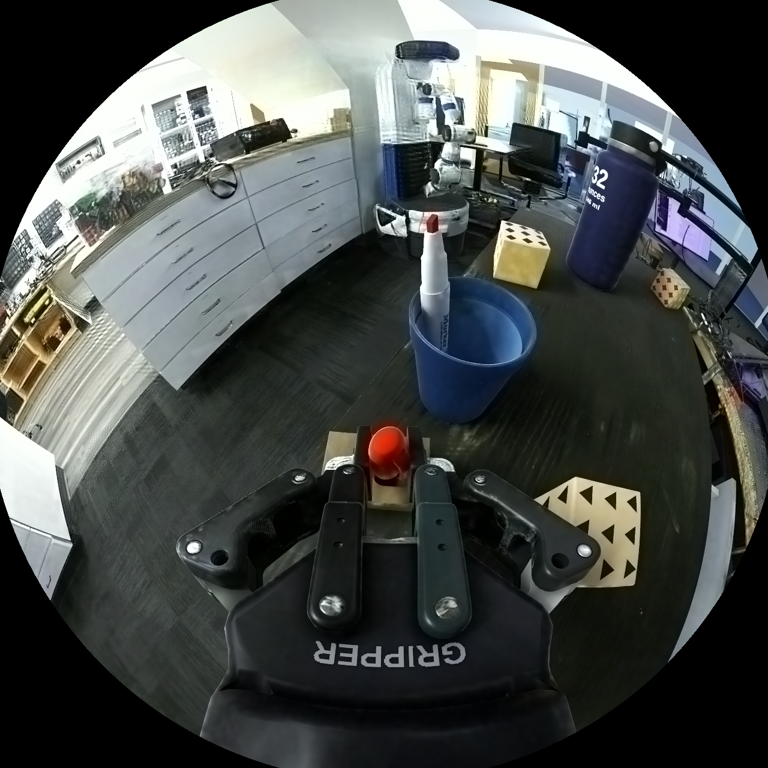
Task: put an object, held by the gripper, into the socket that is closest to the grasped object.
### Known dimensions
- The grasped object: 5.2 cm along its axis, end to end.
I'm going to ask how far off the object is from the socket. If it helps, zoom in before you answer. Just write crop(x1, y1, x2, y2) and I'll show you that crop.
crop(320, 410, 450, 540)
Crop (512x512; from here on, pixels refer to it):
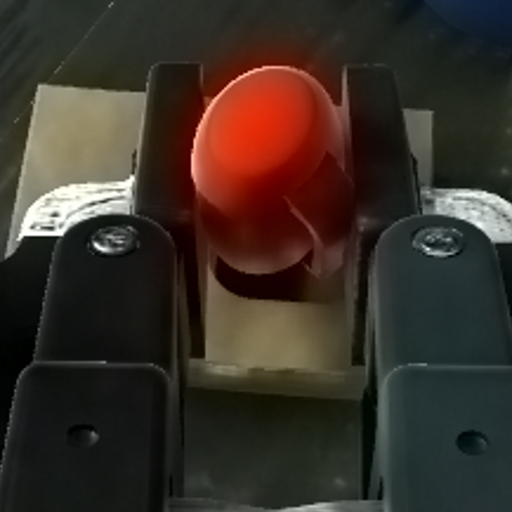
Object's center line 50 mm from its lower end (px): (272, 130)
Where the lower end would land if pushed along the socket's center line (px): (284, 224)
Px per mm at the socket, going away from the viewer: 6.4
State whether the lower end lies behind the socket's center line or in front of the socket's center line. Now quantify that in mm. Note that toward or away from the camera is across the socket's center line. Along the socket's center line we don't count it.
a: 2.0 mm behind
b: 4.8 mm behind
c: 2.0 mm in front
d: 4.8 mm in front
a
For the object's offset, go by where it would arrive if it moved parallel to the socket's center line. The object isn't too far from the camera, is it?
Yes, it is.
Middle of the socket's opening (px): (286, 237)
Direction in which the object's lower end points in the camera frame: [0.05, 0.46, 0.89]
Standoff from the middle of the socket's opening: 2.6 mm
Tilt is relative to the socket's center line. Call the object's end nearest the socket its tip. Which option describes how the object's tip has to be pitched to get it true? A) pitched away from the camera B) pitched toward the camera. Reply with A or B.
B
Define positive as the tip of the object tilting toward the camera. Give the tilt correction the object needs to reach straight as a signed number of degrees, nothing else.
6.0
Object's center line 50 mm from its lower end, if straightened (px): (268, 82)
